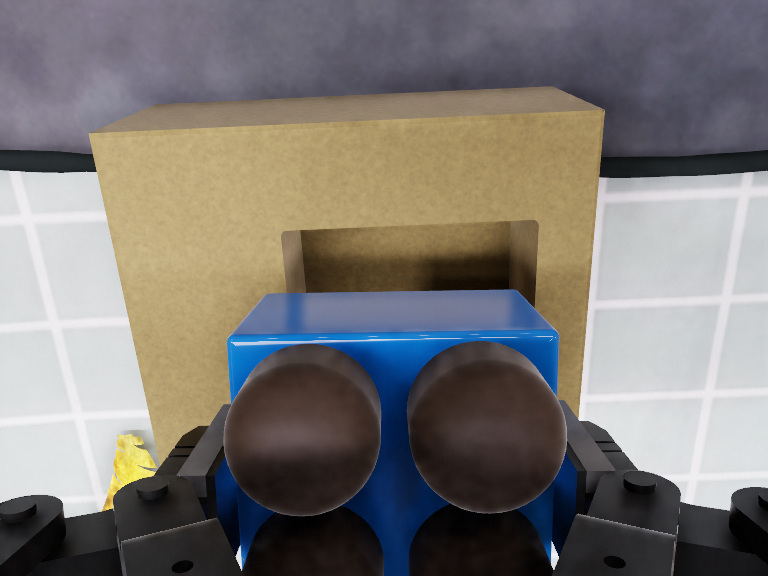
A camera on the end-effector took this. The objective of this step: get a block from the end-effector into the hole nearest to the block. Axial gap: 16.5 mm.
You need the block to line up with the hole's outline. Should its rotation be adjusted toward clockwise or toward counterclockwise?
It should be adjusted toward counterclockwise.
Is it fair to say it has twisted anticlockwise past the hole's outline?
No
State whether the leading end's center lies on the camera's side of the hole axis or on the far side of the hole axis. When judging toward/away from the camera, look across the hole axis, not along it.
Far side
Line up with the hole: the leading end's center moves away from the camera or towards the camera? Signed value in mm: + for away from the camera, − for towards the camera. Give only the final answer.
-11.0
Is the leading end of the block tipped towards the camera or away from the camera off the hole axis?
Away
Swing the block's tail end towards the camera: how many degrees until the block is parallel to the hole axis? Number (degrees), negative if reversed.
-12
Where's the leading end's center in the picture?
[392, 412]
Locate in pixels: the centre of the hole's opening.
[412, 340]
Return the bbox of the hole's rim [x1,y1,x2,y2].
[280, 219, 539, 444]
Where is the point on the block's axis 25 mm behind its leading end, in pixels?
[394, 457]
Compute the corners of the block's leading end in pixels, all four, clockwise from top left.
[262, 293], [519, 288], [513, 522], [275, 526]
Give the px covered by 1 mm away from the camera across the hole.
3.3
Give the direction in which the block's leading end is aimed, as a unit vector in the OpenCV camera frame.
[0.00, -0.20, 0.98]
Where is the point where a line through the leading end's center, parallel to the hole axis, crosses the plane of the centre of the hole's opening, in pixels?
[391, 378]
